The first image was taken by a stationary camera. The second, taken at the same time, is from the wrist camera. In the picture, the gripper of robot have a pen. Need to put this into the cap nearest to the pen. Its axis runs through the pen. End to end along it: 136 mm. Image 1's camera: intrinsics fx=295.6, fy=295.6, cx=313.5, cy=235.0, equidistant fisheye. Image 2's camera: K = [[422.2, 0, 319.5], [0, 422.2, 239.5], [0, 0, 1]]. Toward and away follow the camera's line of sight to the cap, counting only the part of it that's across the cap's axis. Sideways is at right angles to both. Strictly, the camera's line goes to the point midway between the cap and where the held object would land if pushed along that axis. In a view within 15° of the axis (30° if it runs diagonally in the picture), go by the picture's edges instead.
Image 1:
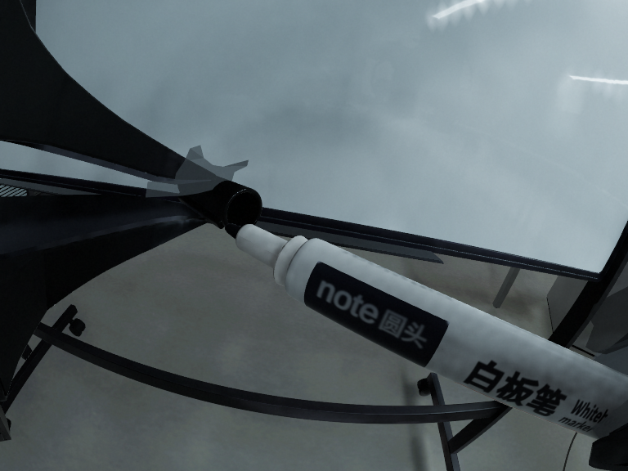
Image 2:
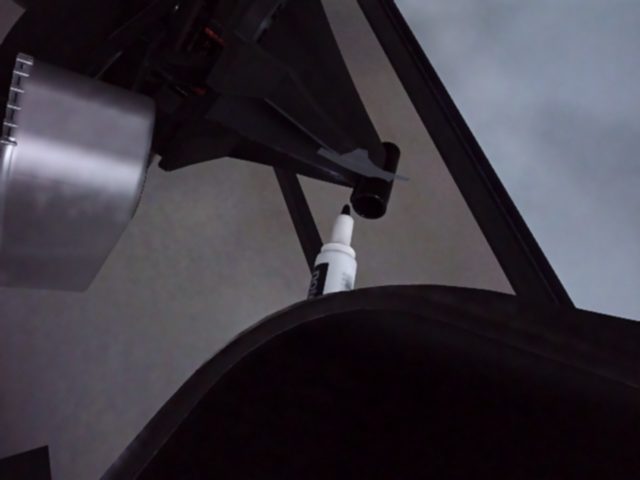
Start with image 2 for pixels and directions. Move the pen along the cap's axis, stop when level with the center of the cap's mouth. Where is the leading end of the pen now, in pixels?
(349, 200)
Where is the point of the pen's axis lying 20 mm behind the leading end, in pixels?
(339, 246)
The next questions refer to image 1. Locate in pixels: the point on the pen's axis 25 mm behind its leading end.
(298, 264)
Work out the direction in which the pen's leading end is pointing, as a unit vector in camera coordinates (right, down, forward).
[-0.82, -0.37, 0.43]
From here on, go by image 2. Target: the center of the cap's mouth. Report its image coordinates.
(368, 207)
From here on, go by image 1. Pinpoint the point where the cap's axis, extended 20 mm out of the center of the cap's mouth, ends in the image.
(290, 237)
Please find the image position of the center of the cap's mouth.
(244, 211)
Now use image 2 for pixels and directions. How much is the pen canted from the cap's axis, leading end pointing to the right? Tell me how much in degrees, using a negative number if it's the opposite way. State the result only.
-8
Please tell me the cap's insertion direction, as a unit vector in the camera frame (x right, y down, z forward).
[0.31, -0.73, 0.61]
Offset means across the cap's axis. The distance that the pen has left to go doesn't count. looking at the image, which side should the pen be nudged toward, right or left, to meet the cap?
right
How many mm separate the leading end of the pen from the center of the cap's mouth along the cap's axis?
2.7 mm
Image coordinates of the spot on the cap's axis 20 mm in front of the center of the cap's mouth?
(355, 243)
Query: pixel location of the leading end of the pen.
(347, 205)
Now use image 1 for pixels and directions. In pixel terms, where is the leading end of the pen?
(226, 226)
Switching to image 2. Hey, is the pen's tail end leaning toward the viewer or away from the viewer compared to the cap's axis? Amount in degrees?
4° away
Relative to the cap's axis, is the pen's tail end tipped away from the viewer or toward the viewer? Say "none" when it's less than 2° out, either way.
Away
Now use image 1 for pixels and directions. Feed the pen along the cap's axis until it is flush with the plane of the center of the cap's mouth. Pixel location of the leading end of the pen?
(221, 222)
